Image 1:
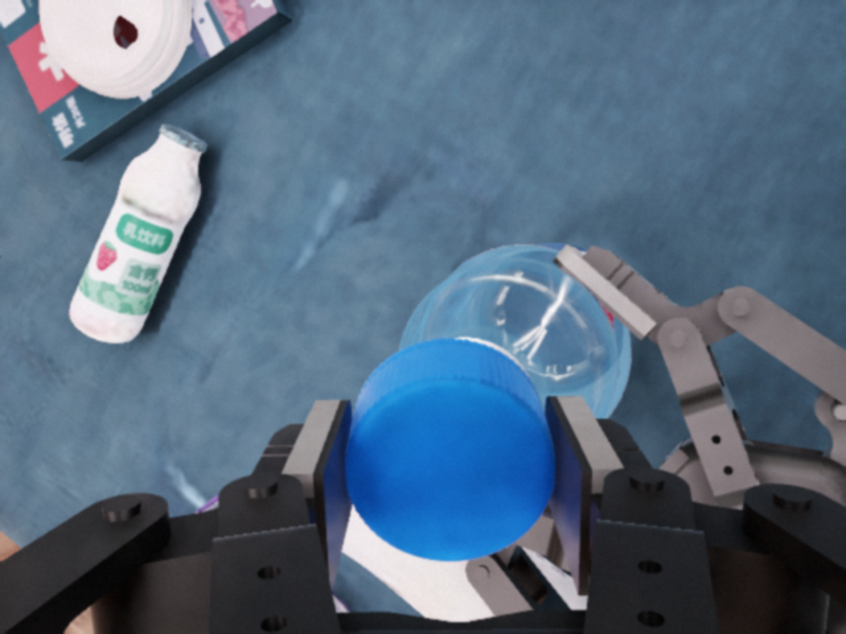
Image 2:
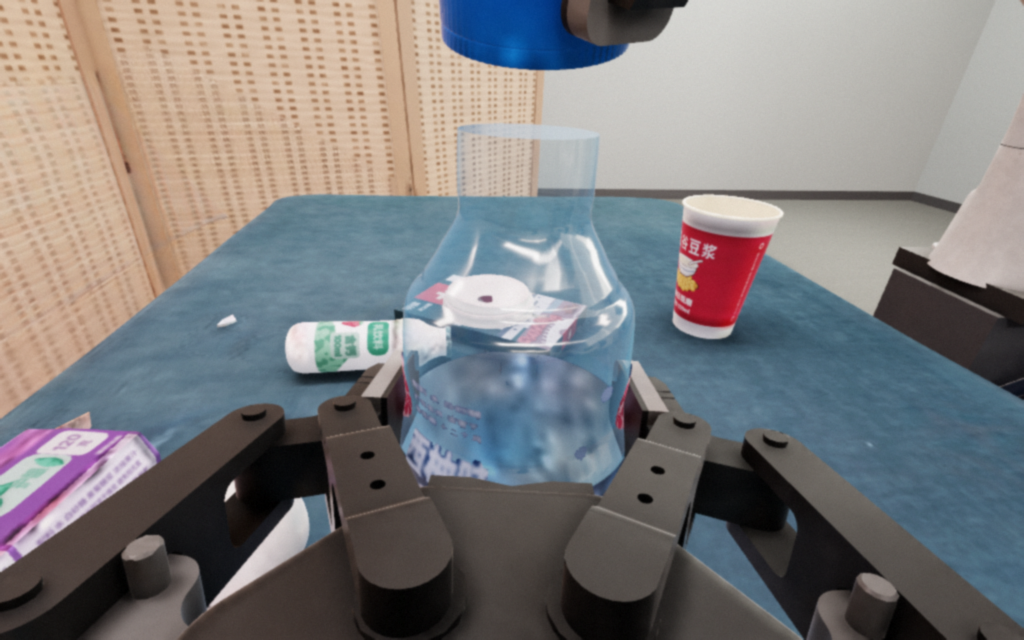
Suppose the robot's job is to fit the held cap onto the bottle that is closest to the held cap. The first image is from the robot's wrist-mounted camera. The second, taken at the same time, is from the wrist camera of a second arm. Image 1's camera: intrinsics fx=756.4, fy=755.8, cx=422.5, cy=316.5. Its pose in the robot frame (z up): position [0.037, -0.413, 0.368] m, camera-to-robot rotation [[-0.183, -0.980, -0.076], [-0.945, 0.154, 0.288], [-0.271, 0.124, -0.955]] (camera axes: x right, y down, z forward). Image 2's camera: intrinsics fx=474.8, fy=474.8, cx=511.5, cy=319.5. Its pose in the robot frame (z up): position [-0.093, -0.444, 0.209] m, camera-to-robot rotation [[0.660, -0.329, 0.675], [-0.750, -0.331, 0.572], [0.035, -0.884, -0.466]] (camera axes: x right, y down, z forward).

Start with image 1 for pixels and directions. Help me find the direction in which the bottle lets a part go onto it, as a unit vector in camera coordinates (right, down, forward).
[0.27, -0.12, 0.95]
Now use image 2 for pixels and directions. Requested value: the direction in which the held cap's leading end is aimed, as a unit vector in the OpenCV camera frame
[-0.02, 0.69, 0.73]
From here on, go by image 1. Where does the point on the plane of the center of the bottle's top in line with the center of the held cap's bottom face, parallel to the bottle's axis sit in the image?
(467, 405)
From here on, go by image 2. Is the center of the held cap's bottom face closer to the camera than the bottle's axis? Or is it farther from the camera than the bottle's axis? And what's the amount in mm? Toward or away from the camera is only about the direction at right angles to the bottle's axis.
0.3 mm farther
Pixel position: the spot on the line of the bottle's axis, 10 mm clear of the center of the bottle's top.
(530, 82)
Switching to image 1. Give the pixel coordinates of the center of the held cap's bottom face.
(448, 426)
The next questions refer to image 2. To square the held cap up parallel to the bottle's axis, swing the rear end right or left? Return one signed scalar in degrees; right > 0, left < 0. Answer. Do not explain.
0
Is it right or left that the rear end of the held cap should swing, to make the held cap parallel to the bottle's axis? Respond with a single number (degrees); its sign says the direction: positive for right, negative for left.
0
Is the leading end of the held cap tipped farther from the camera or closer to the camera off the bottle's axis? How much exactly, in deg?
19 degrees farther
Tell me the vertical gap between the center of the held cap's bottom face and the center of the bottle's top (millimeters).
19.0
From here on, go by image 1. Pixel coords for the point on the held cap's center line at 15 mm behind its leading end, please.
(449, 462)
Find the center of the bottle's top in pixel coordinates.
(467, 407)
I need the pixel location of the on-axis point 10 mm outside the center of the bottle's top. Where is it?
(457, 418)
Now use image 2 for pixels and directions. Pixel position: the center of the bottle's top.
(528, 129)
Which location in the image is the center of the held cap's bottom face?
(535, 36)
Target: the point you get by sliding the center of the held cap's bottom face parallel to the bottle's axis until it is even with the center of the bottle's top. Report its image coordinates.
(530, 129)
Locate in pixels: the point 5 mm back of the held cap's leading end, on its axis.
(536, 10)
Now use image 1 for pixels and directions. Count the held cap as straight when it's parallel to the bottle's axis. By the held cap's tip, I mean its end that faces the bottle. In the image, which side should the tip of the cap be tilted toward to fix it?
Right
